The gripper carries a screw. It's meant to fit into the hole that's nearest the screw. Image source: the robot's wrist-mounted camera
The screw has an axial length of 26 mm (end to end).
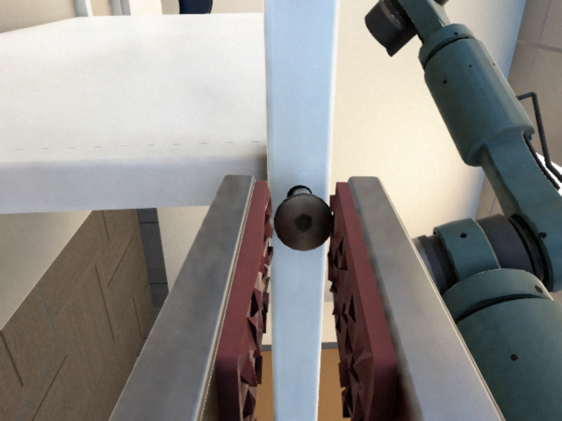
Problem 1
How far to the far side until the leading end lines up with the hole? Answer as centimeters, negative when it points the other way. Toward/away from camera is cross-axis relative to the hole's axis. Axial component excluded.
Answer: 0.26

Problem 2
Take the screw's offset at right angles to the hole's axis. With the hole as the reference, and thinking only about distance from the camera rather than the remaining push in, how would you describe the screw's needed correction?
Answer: Further from the camera

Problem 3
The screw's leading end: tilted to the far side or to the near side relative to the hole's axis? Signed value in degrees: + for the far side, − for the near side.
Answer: 18

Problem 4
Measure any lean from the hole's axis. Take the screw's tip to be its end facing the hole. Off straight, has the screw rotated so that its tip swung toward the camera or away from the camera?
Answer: Away from the camera
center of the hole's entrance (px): (299, 196)
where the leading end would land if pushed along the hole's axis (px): (299, 187)
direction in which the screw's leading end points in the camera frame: [0.03, -0.20, 0.98]
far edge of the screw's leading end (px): (303, 207)
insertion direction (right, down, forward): [-0.05, -0.49, 0.87]
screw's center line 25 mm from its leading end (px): (303, 221)
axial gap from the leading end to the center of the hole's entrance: 0.54 cm
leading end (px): (301, 197)
